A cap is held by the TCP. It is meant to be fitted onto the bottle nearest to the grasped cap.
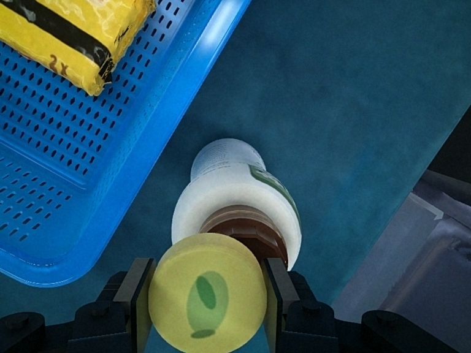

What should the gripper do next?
Shift the cap 12.7 mm right. Then push it straight on.

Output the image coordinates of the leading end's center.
[208, 283]

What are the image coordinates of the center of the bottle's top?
[242, 276]

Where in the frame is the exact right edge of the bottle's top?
[287, 273]

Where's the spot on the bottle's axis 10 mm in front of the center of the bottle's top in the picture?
[244, 288]

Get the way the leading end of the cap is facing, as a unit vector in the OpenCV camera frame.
[-0.04, -0.17, 0.98]

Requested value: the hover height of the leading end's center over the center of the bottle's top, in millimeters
3.8 mm

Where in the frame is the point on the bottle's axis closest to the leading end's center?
[243, 280]

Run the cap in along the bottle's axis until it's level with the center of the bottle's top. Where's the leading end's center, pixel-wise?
[209, 279]
